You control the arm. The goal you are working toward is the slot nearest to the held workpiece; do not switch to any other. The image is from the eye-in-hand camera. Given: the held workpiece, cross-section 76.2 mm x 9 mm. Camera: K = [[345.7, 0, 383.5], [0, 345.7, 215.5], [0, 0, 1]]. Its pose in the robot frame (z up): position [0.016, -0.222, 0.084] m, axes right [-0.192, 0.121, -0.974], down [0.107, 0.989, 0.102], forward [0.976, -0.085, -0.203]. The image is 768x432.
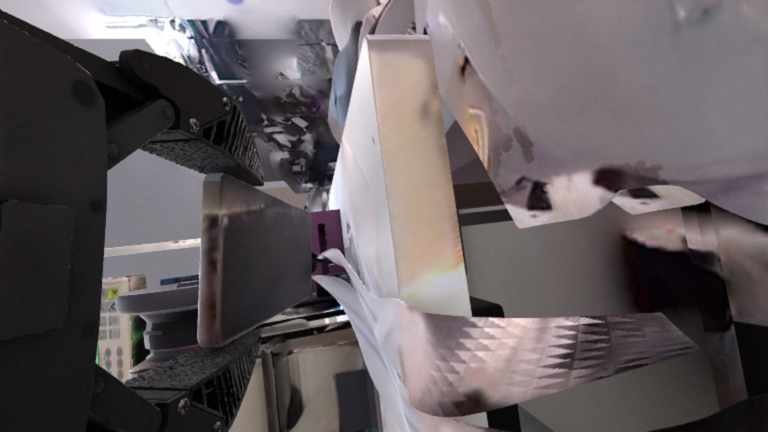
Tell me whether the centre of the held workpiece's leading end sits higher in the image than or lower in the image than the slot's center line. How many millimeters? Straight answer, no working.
Lower, 7 mm

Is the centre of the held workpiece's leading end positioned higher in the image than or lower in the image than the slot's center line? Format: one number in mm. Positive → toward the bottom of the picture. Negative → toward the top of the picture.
7

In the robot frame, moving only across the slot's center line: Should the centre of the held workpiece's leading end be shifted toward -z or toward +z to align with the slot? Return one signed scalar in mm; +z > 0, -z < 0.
-20

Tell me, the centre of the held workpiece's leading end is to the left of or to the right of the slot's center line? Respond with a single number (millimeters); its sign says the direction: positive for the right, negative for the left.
-19

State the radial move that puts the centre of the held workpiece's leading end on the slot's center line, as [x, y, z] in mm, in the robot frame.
[0.0, -4.3, -19.8]

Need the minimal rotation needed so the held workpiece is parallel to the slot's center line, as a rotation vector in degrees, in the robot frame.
[0, -13, -1]

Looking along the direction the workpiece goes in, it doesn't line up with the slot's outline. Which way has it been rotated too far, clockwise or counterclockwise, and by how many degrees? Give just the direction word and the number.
clockwise 6

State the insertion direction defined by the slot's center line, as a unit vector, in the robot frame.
[1.00, 0.00, 0.00]

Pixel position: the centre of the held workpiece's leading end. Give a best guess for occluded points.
(307, 254)

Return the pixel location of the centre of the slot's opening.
(323, 249)

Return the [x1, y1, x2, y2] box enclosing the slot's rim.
[317, 222, 330, 276]

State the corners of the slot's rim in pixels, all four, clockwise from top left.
(317, 223), (324, 222), (330, 275), (322, 276)

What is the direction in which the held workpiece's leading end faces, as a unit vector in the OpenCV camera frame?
[0.03, 0.10, 0.99]

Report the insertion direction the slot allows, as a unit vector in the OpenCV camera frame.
[-0.19, 0.11, 0.98]

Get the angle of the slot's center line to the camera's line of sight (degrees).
1 degree

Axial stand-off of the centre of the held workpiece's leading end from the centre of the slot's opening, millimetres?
Unclear from nearly end-on: about 177 to 230 mm. A look from the side would help.

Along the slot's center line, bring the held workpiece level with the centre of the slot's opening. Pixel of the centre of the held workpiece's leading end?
(310, 254)
